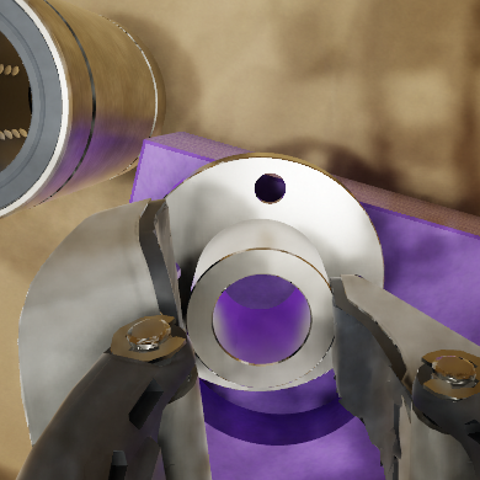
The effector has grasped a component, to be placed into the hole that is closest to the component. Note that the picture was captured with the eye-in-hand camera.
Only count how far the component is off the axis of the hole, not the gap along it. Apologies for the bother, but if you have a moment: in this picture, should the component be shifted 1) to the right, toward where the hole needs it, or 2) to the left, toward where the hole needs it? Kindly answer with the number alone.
1

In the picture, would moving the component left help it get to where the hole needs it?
No

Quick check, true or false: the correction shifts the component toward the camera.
False

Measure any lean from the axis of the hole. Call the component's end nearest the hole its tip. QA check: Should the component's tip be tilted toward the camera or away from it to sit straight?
The tip should be tilted 2° away from the camera.

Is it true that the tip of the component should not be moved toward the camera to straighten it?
Yes

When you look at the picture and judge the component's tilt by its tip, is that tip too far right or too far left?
The tip is too far left.
